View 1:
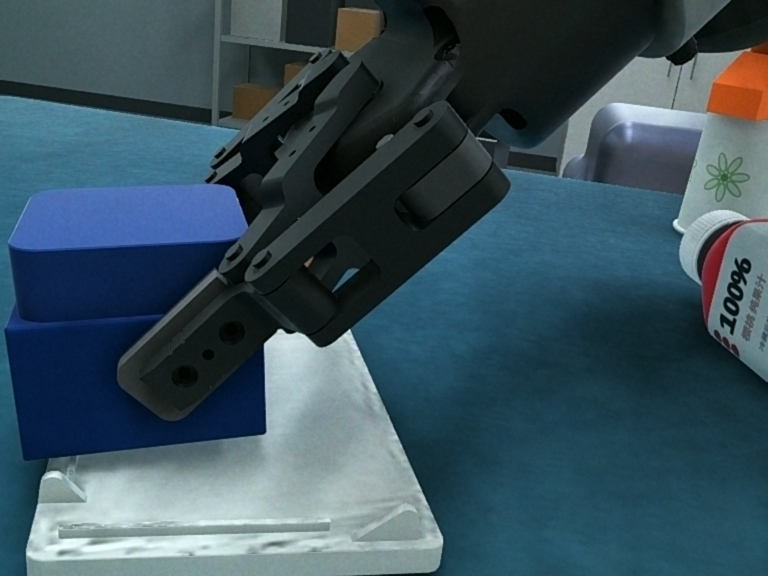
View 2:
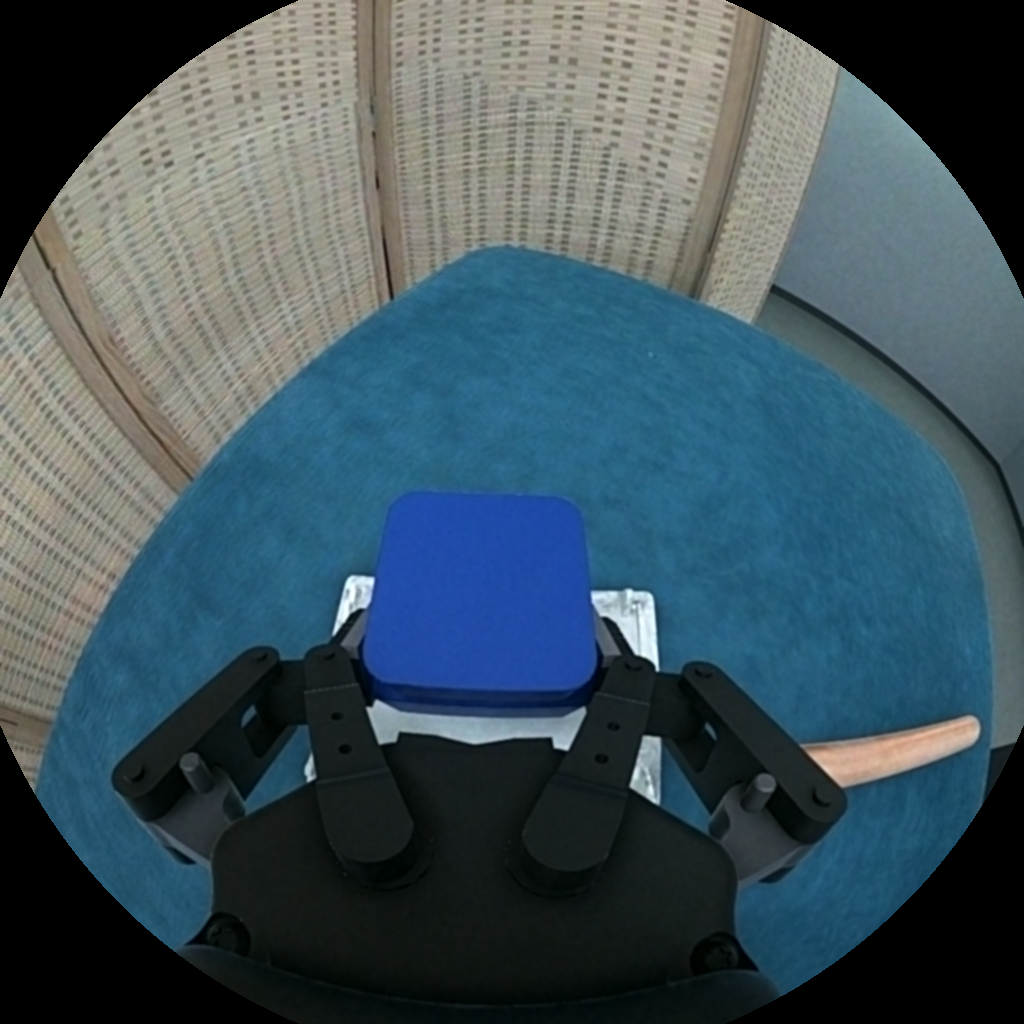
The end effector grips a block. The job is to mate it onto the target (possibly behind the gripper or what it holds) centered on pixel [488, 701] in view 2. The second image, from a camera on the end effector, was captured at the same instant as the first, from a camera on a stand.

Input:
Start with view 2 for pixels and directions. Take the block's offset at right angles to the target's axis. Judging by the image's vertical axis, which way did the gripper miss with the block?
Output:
Up
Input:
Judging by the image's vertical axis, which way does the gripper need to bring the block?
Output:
Down
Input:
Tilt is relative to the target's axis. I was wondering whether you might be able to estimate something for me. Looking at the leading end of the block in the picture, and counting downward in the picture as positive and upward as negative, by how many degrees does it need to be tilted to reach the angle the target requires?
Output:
-4.3°
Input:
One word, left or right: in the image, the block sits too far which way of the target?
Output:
left
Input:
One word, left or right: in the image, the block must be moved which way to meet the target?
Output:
right
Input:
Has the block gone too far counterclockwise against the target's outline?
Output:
Yes
